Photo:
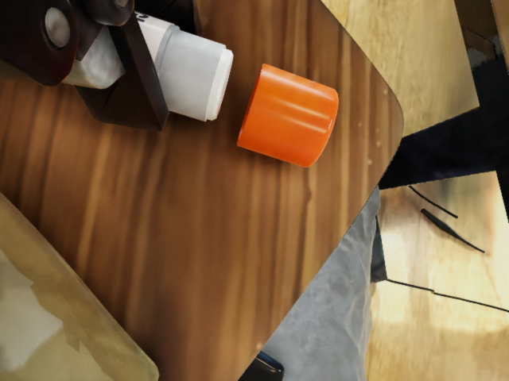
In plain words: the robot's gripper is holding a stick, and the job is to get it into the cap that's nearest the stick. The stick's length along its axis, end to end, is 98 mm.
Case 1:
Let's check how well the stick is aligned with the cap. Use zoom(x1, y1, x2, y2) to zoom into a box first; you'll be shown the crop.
zoom(150, 30, 300, 180)
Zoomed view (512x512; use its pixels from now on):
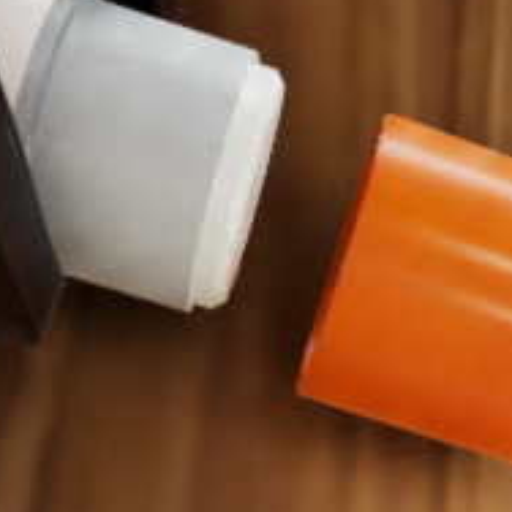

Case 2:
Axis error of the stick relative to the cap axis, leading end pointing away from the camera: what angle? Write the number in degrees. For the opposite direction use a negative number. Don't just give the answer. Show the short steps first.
If it were straight, the stick would be seen about 92° from end-on
It's seen about 93° from end-on
Its back end leans 93 - 92 = 1° farther from the camera, so its leading end points closer to the camera
=> -1

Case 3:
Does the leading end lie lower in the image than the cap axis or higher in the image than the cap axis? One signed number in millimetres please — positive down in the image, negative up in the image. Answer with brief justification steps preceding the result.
Leading end at (255, 196), cap at (339, 257)
Gap along the axis ≈ 9.2 mm
Pushed straight in, it lands at (348, 228)
Its miss has a component of 30.4 px up in the image
Scale that way ≈ 10.8 px/mm
Offset = 30.4 / 10.8 = 2.8 mm
=> -2.8

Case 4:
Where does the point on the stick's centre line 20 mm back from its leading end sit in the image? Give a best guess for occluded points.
(46, 130)

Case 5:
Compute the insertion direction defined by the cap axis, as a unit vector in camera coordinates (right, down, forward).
[0.95, 0.29, 0.12]

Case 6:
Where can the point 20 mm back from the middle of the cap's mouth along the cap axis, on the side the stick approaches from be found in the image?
(134, 187)

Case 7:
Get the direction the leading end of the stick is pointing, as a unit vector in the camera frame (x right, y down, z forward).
[0.96, 0.27, 0.11]

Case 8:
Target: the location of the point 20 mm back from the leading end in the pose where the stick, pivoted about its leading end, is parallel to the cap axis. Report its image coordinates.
(47, 125)

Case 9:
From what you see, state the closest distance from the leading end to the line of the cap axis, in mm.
3.2 mm
